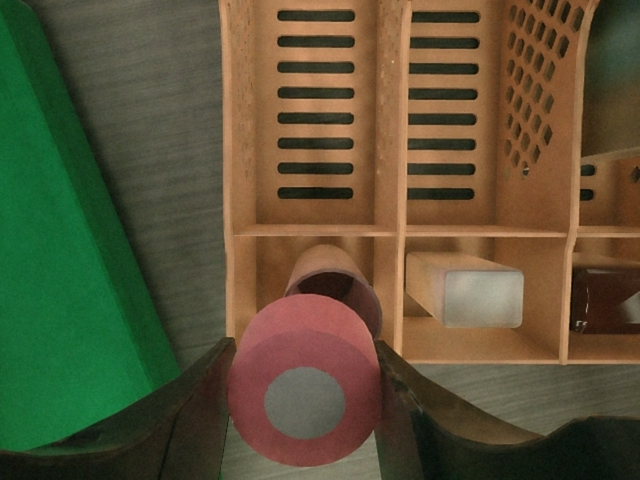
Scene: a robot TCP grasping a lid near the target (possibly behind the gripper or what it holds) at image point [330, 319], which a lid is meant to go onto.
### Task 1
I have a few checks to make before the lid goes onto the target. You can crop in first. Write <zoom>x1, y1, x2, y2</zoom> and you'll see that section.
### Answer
<zoom>180, 180, 480, 480</zoom>
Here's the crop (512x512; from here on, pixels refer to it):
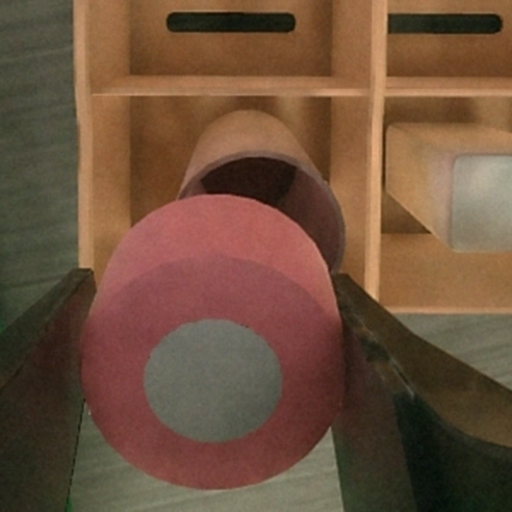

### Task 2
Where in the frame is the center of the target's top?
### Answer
(256, 238)

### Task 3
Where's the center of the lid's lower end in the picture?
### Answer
(216, 304)

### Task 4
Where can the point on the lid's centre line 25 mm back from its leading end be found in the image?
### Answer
(213, 382)

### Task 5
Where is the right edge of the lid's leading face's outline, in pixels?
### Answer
(333, 300)

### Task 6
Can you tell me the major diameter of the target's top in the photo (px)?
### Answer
179 px

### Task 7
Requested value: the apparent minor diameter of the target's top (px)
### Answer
174 px

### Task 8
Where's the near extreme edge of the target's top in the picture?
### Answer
(254, 149)

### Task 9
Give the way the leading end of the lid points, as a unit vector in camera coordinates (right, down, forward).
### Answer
[-0.01, -0.22, 0.98]

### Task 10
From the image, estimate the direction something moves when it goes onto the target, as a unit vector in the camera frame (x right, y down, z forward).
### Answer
[-0.01, -0.07, 1.00]

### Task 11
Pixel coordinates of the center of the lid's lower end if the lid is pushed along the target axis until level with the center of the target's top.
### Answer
(219, 258)

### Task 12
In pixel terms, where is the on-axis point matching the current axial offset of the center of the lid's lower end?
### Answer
(262, 279)

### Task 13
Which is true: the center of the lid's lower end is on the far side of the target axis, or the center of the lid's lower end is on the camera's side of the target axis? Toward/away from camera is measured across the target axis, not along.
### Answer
Far side

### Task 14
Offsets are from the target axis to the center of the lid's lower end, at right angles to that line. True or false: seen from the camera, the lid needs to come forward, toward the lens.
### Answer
True

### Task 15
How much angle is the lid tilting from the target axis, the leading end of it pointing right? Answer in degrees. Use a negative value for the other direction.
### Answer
1

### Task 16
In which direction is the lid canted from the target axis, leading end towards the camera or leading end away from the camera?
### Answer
Towards

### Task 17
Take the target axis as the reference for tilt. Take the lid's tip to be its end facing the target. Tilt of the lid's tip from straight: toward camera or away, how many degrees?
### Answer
Toward, 9°

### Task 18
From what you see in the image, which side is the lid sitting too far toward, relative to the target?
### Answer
The left
